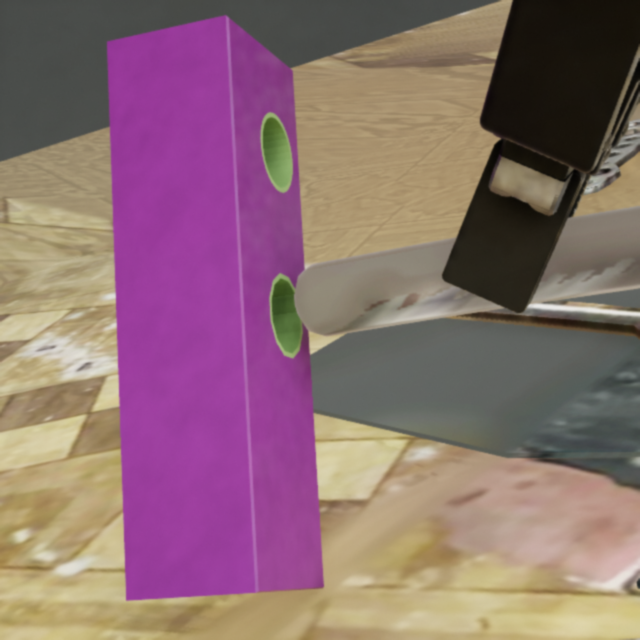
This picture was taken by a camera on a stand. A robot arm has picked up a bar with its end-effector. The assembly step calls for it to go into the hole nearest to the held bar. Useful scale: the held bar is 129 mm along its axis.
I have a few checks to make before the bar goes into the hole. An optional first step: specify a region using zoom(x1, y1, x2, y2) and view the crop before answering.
zoom(210, 170, 470, 430)
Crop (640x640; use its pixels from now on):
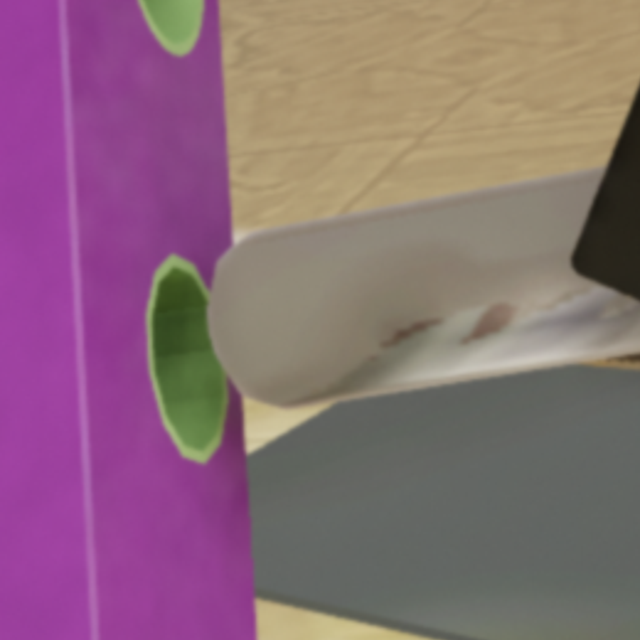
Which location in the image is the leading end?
[220, 327]
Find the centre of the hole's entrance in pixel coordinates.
[188, 359]
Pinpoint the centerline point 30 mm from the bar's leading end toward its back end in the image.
[473, 287]
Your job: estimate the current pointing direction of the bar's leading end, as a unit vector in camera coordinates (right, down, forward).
[-0.90, 0.14, 0.41]
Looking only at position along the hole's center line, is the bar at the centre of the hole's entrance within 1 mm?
no
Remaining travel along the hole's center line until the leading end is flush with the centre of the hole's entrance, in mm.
5.3 mm
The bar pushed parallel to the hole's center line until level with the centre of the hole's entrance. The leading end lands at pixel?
[176, 334]
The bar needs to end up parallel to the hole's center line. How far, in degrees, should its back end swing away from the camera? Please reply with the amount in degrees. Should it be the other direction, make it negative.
4
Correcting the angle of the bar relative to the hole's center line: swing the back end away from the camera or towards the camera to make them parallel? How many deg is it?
away, 4°
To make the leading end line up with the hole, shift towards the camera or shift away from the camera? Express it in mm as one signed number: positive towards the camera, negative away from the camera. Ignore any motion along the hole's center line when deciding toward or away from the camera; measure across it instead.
-2.6
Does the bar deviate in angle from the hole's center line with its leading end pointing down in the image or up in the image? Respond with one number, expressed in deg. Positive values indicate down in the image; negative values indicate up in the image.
1
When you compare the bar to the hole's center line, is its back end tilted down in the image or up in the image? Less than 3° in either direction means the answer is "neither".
neither
